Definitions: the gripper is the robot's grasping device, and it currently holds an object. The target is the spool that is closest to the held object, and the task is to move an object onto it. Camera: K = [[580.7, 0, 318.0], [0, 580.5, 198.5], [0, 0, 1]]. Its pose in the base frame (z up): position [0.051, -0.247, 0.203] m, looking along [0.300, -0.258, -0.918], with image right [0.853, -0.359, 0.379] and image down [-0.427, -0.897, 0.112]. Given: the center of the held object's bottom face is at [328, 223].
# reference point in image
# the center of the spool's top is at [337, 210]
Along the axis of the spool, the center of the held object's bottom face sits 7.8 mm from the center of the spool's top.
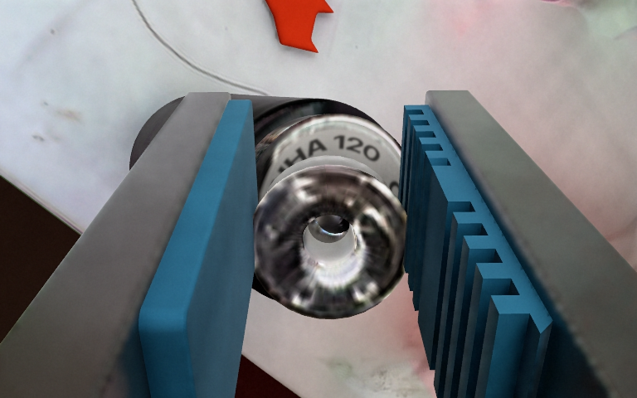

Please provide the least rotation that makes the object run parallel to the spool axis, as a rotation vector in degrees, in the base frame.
[0, 24, 0]

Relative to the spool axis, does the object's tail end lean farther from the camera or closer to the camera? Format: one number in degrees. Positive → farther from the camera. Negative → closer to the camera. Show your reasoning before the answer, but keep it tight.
Leading end at [328, 223]
10 mm back along its center line: [329, 246]
If it were straight, that would be at [358, 234]
The difference has a component of 19.9 px closer to the camera
At about 6.65 px/mm, that's 19.9 / 6.65 = 3.0 mm
Its tail end leans asin(3.0 / 10) = 17° that way, so its leading end points farther from the camera
=> -17

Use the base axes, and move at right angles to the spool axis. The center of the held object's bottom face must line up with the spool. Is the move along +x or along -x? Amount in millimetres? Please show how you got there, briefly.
Move down in the image ≈ -2.4 mm, along [-0.69, -0.72, 0.00]
Move farther from the camera ≈ 4.3 mm, along [0.72, -0.69, 0.00]
x: -2.4 × -0.69 + 4.3 × 0.72 = 4.8 mm
=> +x, 4.8 mm

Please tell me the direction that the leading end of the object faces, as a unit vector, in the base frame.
[0.40, -0.01, -0.91]

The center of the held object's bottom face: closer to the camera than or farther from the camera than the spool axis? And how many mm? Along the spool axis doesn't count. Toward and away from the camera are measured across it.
closer, 4.3 mm

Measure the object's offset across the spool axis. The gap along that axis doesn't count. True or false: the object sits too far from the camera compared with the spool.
False

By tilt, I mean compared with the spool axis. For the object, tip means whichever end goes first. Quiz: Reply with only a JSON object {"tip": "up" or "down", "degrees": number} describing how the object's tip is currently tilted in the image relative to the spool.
{"tip": "up", "degrees": 16}

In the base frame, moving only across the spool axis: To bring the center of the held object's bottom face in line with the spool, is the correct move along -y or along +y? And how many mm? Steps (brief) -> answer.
Move down in the image ≈ -2.4 mm, along [-0.69, -0.72, 0.00]
Move farther from the camera ≈ 4.3 mm, along [0.72, -0.69, 0.00]
y: -2.4 × -0.72 + 4.3 × -0.69 = -1.2 mm
=> -y, 1.2 mm

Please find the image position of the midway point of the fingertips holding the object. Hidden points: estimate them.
[328, 170]

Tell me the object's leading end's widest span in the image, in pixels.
140 px

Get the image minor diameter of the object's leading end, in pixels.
132 px

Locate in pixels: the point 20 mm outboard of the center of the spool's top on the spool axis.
[398, 229]

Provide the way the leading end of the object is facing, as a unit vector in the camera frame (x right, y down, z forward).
[0.00, -0.27, 0.96]

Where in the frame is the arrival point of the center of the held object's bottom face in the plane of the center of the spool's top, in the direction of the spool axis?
[309, 216]
